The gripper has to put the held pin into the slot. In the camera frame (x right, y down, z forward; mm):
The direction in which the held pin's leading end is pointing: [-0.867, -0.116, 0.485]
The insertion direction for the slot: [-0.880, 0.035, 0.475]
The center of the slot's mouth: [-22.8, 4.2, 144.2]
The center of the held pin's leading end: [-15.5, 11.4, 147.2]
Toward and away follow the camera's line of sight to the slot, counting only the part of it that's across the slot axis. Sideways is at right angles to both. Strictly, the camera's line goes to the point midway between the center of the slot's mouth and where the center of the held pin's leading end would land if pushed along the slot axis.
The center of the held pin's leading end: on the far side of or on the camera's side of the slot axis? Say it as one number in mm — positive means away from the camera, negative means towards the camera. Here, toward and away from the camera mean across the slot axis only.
+6.5
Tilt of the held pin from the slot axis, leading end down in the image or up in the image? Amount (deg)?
Up, 9°
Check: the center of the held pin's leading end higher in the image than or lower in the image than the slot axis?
Lower
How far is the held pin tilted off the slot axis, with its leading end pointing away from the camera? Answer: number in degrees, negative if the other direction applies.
+1
